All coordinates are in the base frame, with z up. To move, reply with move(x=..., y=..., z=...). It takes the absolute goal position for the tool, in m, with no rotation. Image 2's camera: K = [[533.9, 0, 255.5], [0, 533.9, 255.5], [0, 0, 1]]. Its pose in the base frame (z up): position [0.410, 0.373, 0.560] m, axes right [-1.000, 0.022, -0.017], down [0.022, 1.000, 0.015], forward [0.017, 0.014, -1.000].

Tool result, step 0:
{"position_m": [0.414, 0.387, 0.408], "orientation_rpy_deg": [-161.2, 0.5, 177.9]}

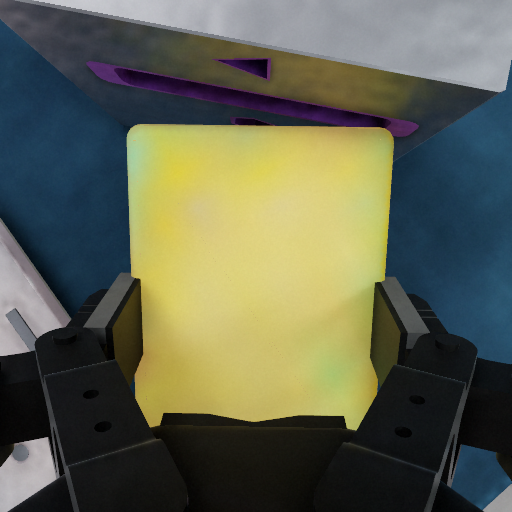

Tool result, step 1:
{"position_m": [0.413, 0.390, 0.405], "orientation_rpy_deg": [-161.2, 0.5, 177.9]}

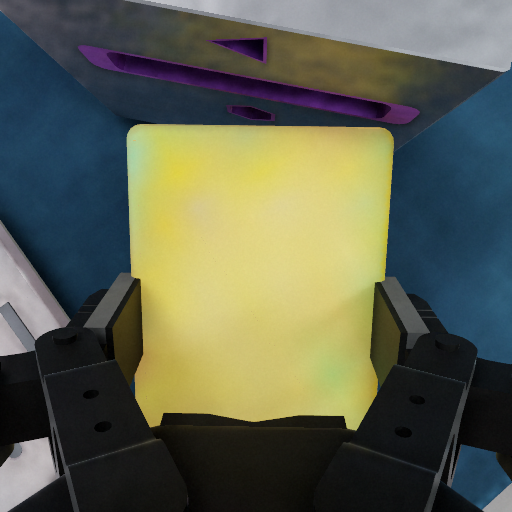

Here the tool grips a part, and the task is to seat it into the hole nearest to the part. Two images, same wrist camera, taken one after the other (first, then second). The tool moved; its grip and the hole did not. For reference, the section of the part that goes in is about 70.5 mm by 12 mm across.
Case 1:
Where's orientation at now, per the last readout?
[-161.2, 0.5, 177.9]

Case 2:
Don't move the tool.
move(x=0.413, y=0.390, z=0.405)

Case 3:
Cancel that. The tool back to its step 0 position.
move(x=0.414, y=0.387, z=0.408)
